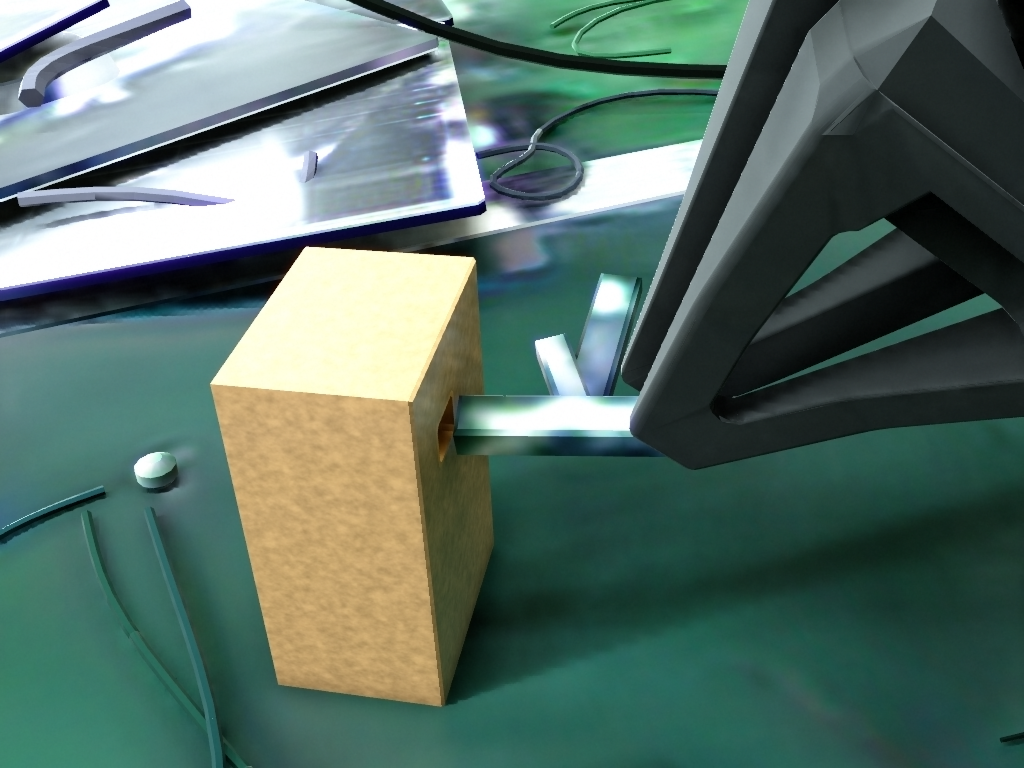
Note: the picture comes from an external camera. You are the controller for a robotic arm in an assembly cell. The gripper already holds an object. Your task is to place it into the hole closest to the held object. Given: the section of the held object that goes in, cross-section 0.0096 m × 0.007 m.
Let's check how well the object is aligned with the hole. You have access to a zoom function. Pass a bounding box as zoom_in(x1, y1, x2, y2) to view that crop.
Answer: zoom_in(410, 300, 700, 590)
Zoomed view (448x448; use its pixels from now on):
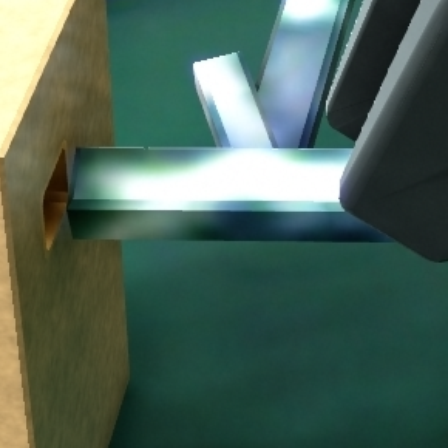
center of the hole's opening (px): (56, 198)
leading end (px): (72, 192)
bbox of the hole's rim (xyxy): [42, 143, 69, 255]
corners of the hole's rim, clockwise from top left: (64, 143), (69, 198), (47, 255), (42, 199)
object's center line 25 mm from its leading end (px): (292, 203)
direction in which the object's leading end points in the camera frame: [-0.98, -0.04, 0.17]
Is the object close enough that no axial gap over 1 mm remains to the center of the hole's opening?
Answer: yes
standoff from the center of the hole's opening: 1 mm
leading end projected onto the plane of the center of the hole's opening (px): (66, 192)
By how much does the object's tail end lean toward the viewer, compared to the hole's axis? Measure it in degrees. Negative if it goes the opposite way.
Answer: -0.4
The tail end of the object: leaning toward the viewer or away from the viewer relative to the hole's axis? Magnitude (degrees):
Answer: away, 0.4°
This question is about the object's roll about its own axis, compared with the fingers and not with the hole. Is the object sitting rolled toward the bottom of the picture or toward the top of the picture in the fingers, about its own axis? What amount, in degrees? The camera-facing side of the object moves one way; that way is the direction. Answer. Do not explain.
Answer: down, 7.0°
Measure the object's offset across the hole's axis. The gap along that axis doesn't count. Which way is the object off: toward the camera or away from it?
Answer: Away from the camera, 5 mm.
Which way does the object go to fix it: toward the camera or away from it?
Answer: Toward the camera, 5 mm.
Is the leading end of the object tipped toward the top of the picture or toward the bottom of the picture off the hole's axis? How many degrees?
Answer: down, 2.2°
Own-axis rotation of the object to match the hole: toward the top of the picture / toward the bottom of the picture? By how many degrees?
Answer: up, 13.8°
